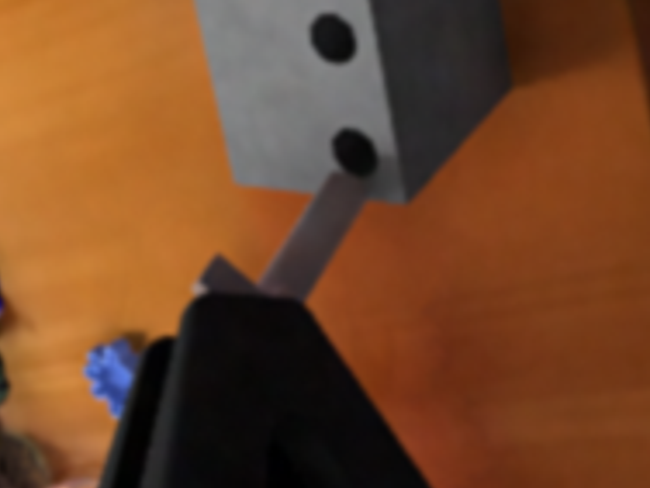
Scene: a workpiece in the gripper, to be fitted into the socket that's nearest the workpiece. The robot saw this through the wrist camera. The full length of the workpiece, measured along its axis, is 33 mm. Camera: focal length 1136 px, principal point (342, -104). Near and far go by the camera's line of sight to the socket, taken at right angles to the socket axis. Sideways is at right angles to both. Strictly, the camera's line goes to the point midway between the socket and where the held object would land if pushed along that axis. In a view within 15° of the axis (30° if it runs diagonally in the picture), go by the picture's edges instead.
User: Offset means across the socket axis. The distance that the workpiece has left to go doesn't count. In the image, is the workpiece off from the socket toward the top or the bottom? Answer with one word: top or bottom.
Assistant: bottom

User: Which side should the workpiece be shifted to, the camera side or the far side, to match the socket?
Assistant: The camera side, 2.8 mm.

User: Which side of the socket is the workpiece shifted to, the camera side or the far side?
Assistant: The far side, 2.8 mm.

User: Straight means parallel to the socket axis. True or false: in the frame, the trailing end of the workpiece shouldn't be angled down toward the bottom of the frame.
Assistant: True
